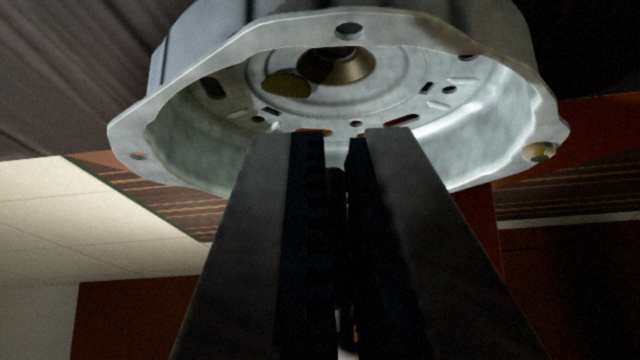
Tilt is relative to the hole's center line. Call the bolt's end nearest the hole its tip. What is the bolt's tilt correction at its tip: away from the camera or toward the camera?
The tip needs 5° away from the camera.
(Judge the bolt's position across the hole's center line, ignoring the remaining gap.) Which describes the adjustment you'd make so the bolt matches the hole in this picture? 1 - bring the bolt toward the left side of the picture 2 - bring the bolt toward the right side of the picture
2
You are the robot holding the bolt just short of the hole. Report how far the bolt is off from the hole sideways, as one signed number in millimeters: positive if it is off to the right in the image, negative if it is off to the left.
-3.6 mm
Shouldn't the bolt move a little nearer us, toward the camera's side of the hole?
Yes
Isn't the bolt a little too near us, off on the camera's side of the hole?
No
